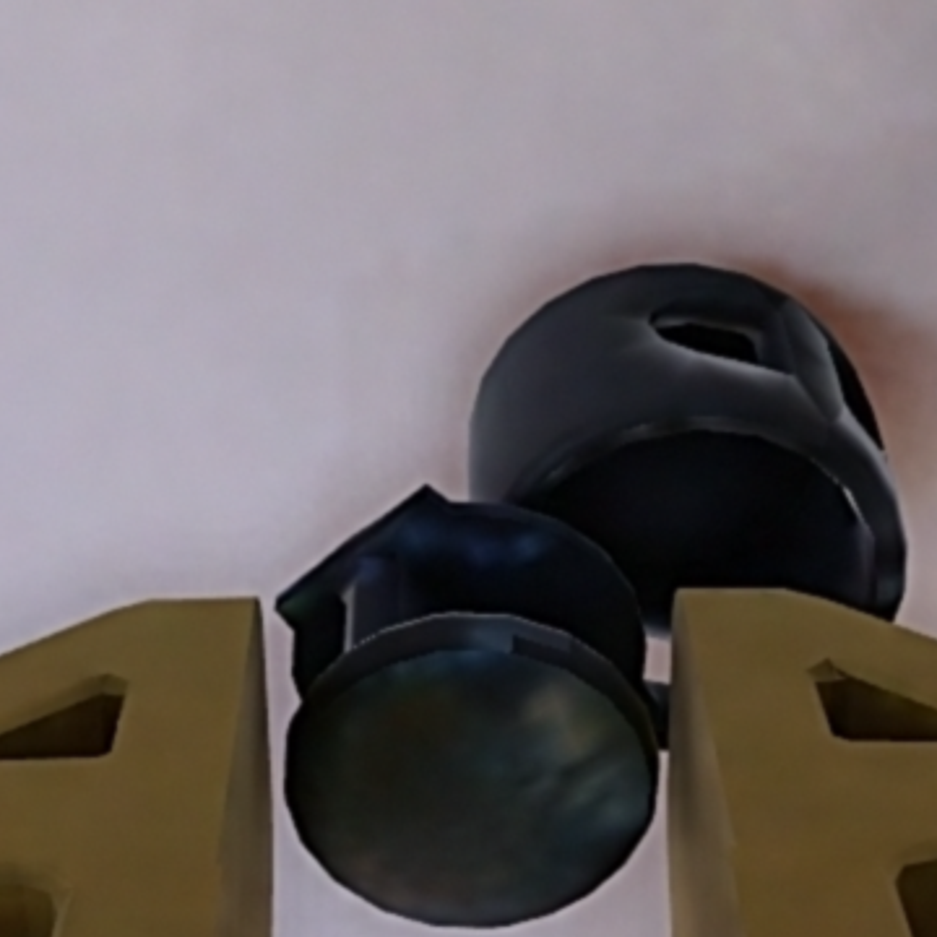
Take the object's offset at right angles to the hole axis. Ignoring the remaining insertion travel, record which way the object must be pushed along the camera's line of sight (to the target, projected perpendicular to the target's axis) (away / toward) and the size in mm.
Toward, 0.8 mm

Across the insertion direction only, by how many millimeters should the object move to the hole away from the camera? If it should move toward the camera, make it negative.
-0.8 mm

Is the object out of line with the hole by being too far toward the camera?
No

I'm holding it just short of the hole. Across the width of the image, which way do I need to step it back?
To the right.
